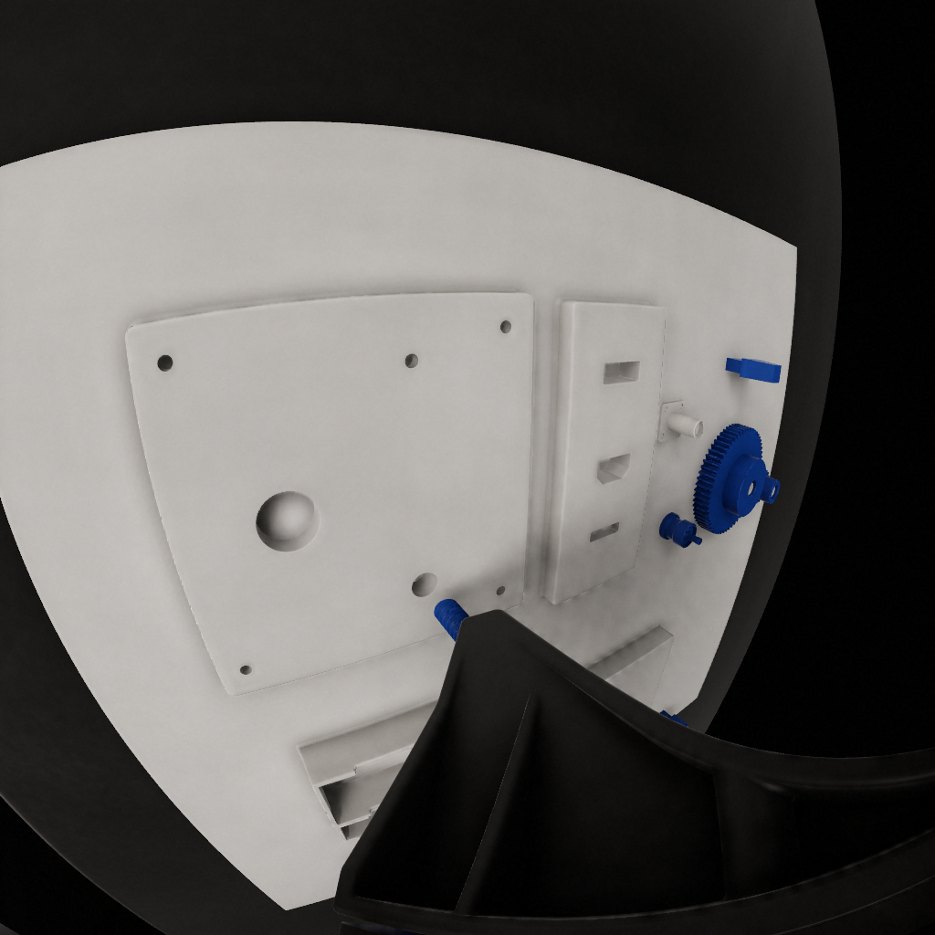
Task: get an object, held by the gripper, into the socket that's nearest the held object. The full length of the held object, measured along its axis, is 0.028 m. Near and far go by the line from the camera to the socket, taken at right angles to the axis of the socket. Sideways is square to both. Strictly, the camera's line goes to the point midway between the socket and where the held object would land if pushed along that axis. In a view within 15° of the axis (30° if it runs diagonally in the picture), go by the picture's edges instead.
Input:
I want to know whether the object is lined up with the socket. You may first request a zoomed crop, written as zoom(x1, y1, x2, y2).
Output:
zoom(390, 550, 490, 650)
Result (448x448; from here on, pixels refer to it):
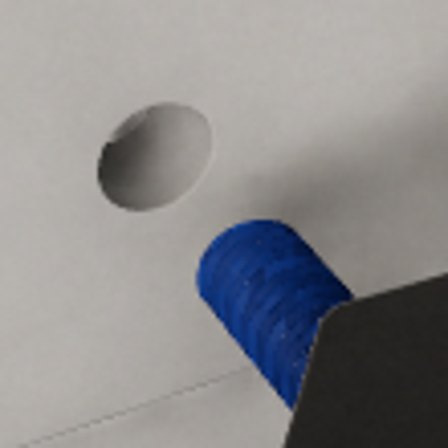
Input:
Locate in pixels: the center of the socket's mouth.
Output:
(157, 158)
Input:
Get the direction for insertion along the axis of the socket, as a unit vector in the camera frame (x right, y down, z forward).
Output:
[-0.49, -0.31, 0.81]
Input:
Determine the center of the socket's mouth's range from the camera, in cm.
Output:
14.8 cm
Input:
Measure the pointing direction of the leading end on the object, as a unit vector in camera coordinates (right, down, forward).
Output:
[-0.43, -0.22, 0.87]
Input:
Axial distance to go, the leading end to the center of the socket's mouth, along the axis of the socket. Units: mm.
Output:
8.8 mm
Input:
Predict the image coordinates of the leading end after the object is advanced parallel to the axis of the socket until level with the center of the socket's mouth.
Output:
(193, 199)
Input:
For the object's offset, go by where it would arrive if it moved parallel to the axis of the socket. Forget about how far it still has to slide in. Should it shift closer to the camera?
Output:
Yes
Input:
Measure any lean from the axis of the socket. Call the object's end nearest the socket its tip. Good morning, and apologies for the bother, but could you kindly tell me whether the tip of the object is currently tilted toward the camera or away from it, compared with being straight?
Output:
Away
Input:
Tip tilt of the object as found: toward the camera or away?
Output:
As found, the tip is tilted 7° away from the camera.
